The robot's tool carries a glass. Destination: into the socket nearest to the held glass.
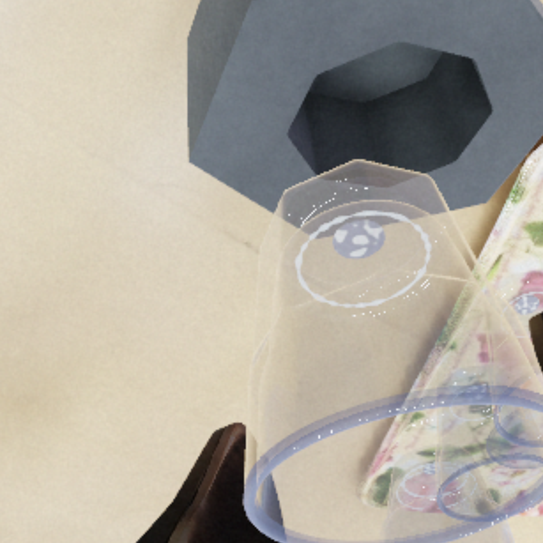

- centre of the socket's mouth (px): (392,122)
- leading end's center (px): (357,233)
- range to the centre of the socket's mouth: 20.1 cm
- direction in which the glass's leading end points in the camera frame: [-0.13, -0.55, 0.82]
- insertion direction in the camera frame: [-0.16, -0.71, 0.69]
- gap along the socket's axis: 31.7 mm
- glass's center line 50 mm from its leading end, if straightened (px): (397,418)
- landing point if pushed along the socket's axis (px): (337,140)

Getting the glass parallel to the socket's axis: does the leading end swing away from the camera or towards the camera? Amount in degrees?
towards, 12°
